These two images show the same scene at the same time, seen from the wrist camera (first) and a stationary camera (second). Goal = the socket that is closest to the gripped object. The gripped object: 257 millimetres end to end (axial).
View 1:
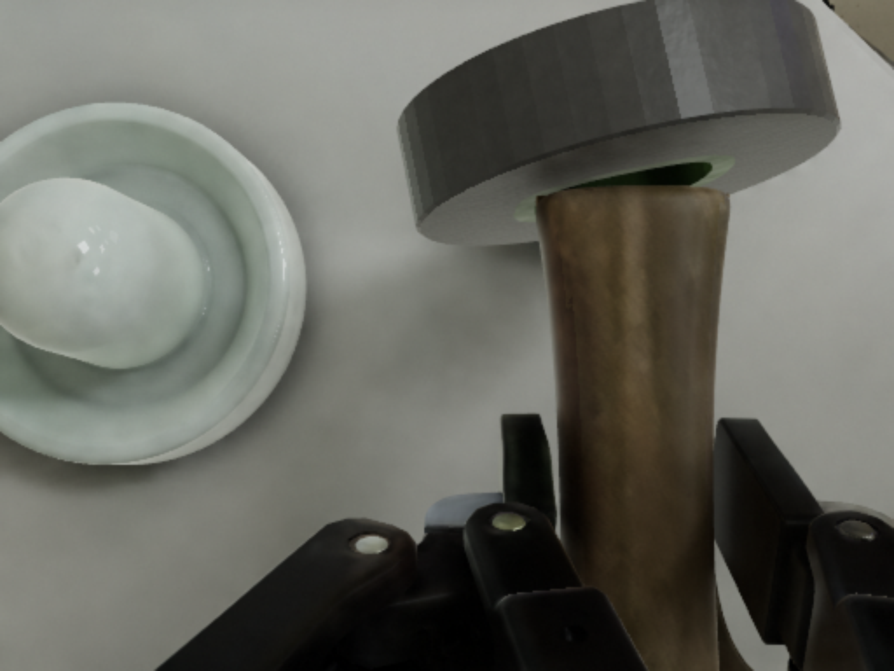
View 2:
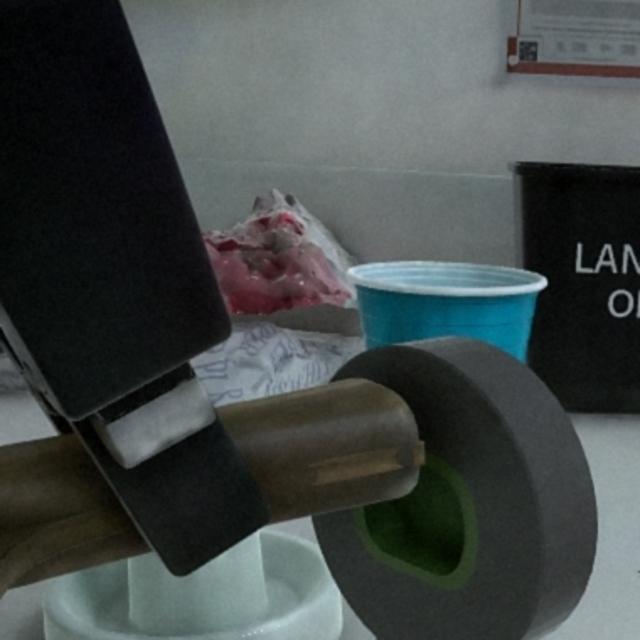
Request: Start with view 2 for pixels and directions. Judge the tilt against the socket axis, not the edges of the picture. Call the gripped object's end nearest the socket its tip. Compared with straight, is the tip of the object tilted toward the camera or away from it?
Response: The tip is tilted 11° toward the camera.

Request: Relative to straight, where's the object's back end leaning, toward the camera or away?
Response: It's leaning away from the camera.

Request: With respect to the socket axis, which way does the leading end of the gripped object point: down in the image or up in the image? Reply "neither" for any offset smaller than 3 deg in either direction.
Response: neither

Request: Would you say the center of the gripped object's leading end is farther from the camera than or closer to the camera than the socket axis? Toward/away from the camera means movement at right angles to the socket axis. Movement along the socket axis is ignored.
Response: Closer

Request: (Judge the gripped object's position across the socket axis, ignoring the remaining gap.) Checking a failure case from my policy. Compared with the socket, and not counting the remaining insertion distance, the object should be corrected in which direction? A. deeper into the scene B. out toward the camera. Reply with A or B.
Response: A
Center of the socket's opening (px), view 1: (620, 190)
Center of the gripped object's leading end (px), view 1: (630, 196)
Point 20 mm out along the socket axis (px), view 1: (642, 288)
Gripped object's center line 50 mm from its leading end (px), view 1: (637, 479)
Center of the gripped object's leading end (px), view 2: (385, 435)
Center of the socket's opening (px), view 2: (411, 515)
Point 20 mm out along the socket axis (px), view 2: (348, 537)
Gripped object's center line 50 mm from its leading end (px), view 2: (175, 482)
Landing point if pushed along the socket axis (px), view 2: (403, 430)
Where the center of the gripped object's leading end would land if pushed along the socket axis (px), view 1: (623, 165)

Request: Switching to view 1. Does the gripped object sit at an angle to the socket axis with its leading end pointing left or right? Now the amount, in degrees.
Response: Right, 11 deg

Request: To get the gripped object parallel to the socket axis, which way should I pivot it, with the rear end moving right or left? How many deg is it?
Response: Right, 11 deg
